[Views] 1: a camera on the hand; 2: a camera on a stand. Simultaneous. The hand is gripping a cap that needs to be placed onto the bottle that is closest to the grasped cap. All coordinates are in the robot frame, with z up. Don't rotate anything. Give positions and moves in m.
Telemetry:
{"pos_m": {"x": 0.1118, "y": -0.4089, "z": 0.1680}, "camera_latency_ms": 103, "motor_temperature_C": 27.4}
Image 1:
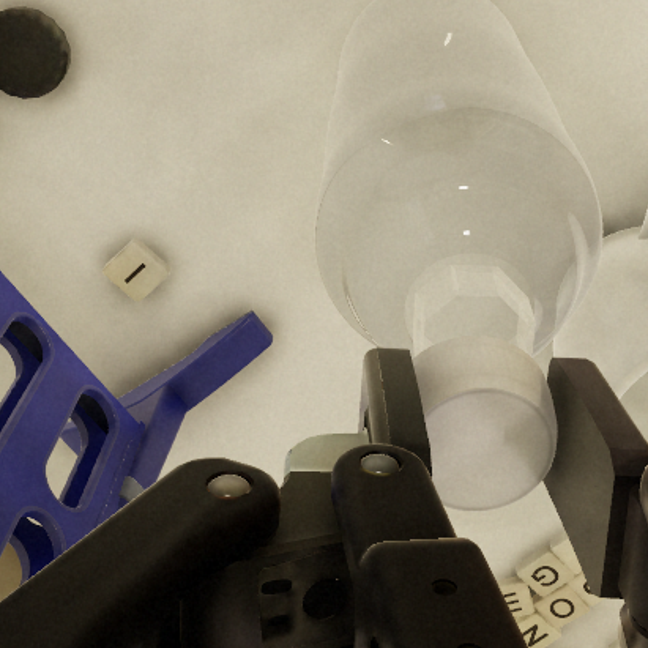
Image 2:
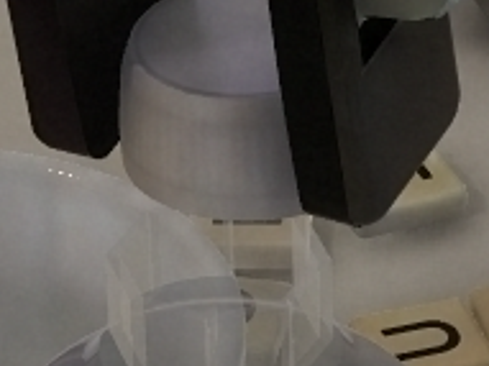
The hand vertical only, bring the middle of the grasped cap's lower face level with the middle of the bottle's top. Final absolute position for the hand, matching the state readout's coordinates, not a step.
{"x": 0.1118, "y": -0.4089, "z": 0.1587}

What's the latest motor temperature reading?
27.4 C
